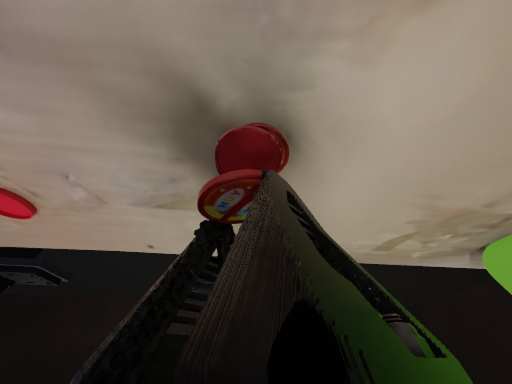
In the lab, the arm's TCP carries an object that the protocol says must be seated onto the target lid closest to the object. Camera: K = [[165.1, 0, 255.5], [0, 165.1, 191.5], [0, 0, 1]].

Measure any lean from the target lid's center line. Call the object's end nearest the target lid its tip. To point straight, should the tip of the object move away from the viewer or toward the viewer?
away
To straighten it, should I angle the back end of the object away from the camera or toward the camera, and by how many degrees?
Toward the camera, 9 degrees
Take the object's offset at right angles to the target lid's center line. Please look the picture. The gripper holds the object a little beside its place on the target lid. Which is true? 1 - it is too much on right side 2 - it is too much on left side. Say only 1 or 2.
2
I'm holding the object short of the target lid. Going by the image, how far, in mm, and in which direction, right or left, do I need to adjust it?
2.0 mm, right
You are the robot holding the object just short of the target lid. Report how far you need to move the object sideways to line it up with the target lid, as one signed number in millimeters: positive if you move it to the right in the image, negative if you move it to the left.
+2.0 mm
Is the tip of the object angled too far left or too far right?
Too far left
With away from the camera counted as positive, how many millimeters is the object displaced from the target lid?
2.4 mm
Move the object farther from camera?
No
